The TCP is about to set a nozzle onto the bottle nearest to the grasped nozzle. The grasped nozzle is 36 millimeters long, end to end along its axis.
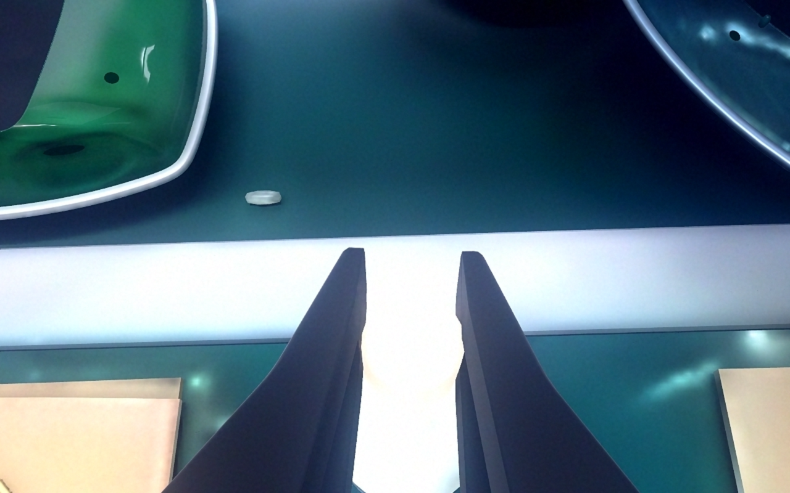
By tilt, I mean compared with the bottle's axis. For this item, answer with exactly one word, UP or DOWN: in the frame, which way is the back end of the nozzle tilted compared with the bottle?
DOWN
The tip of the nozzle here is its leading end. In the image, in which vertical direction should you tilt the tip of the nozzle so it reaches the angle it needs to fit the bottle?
Down
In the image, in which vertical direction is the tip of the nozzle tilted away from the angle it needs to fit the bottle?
Up
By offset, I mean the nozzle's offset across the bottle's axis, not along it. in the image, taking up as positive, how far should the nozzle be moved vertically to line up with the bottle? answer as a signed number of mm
+3.6 mm
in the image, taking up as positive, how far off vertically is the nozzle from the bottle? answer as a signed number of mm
-3.6 mm
